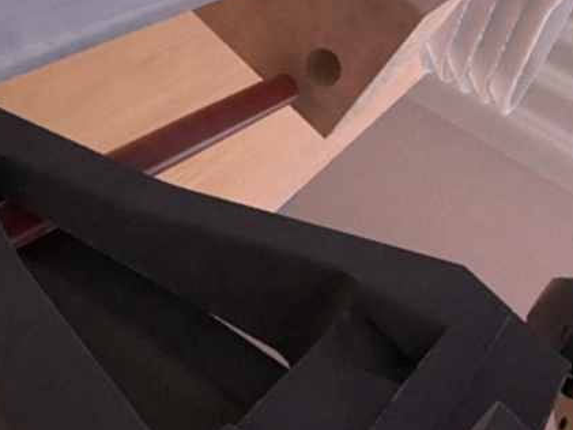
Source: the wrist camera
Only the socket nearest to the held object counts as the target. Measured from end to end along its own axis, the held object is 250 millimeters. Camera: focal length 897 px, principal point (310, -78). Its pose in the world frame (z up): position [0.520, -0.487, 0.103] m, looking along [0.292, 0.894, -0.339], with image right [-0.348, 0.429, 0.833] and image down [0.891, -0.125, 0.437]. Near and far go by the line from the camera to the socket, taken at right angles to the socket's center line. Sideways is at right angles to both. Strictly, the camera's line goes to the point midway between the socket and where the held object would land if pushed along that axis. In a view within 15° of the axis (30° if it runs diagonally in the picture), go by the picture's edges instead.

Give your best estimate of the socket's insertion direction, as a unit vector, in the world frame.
[0.00, 1.00, 0.00]
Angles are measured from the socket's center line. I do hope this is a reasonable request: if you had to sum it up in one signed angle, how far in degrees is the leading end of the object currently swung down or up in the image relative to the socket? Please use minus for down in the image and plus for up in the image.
-3°
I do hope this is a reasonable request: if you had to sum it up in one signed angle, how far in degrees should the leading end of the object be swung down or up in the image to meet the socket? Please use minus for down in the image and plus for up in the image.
+3°
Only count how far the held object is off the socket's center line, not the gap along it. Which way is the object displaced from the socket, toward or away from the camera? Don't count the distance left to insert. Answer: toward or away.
away
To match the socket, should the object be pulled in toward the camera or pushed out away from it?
Pulled in
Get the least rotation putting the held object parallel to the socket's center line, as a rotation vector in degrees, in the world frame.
[-3, 0, 2]
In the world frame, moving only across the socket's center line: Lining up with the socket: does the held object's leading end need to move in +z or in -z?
+z
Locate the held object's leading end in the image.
(283, 88)
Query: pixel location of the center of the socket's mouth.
(323, 67)
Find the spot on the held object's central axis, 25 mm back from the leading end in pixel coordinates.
(216, 122)
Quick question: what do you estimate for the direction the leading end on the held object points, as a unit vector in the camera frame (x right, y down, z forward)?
[0.46, -0.08, 0.89]
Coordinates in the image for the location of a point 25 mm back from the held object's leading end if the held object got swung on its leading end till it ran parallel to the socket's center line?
(219, 129)
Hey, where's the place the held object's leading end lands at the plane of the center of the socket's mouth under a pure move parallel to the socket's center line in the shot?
(289, 85)
